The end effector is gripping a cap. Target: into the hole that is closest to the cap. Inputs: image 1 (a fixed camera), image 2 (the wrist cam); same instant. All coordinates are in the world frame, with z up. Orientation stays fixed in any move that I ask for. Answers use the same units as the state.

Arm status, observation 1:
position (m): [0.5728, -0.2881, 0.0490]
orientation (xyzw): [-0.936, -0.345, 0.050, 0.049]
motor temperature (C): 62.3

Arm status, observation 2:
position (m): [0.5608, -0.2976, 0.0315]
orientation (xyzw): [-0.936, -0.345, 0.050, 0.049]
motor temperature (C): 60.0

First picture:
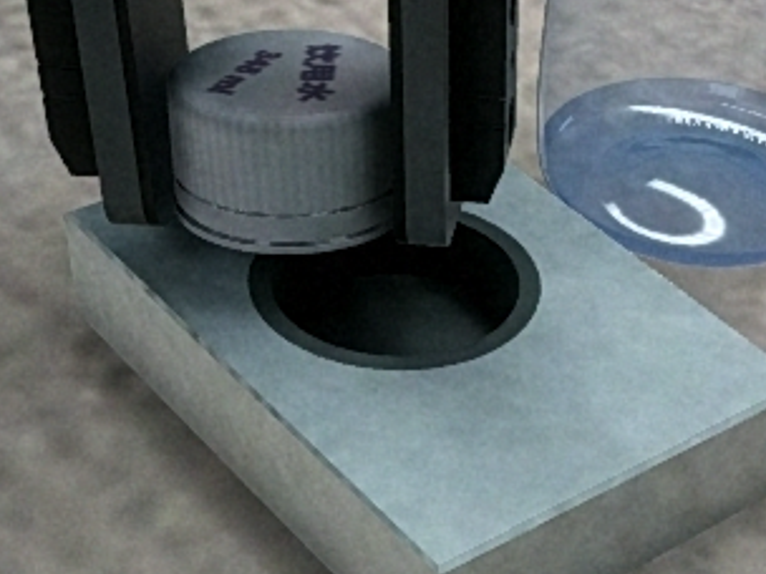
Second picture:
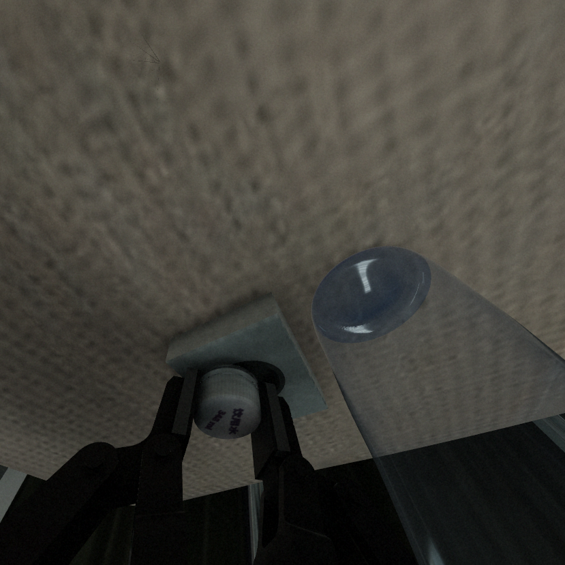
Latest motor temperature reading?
60.0 C
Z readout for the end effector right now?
0.0315
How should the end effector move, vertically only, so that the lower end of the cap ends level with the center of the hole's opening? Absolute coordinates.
[0.5608, -0.2976, 0.0237]
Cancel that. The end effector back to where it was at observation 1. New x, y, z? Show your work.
Now at [0.5608, -0.2976, 0.0315]
Move by [0.0120, 0.0095, 0.0175]
x: 0.5608 + 0.0120 = 0.5728
y: -0.2976 + 0.0095 = -0.2881
z: 0.0315 + 0.0175 = 0.0490
Answer: [0.5728, -0.2881, 0.0490]
